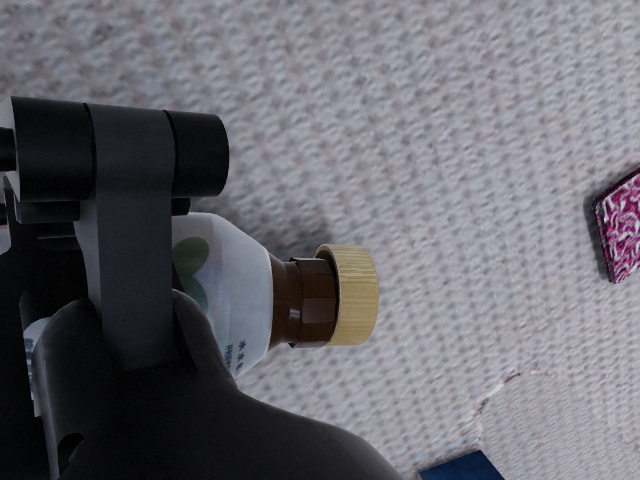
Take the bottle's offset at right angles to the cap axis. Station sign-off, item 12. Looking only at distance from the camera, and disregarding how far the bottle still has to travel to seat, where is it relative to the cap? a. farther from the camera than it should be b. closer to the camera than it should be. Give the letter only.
b

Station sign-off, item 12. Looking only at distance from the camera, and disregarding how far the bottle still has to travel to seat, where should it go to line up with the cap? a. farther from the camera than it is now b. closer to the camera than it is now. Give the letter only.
a

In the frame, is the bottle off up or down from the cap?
down
